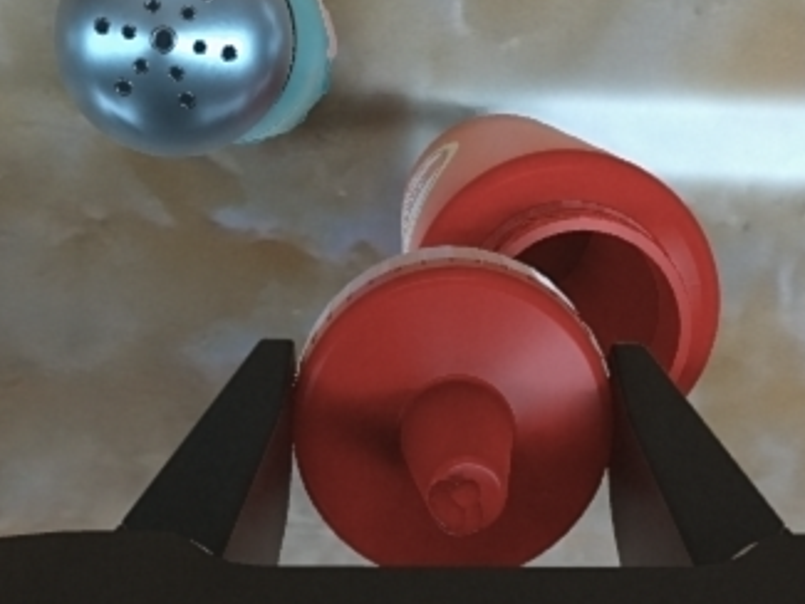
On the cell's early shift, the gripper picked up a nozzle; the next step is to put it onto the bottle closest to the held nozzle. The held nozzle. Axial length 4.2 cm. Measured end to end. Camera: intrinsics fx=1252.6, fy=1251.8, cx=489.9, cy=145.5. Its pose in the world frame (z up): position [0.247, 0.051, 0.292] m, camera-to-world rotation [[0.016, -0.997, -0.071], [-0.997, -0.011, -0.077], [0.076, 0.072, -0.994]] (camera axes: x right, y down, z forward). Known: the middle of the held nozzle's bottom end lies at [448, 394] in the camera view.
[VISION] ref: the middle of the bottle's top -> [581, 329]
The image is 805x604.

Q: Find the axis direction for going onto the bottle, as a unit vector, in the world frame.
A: [0.00, 0.00, -1.00]
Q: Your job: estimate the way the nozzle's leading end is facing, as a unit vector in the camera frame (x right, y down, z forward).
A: [-0.08, -0.08, 0.99]
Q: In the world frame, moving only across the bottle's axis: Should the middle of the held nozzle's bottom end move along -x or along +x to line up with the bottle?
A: +x
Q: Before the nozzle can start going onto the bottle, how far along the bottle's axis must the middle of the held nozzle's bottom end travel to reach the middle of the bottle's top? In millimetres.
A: 7.2 mm
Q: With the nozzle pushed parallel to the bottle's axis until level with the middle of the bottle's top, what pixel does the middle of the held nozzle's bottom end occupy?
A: [446, 379]
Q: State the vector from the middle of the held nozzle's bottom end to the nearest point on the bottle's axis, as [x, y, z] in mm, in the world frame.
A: [6.8, -18.1, 0.0]
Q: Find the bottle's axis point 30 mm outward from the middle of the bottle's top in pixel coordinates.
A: [621, 388]
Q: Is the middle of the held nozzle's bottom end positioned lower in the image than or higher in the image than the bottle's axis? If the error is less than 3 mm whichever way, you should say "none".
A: lower
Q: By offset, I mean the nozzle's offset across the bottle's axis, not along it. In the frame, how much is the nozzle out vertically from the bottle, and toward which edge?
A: 6.5 mm, toward the bottom edge
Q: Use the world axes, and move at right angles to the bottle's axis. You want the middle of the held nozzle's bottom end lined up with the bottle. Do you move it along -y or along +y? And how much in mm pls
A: -y, 18.1 mm
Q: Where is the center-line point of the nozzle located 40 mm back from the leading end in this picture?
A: [468, 508]
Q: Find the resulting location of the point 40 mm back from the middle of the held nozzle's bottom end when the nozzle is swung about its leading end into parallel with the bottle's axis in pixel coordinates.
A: [466, 506]
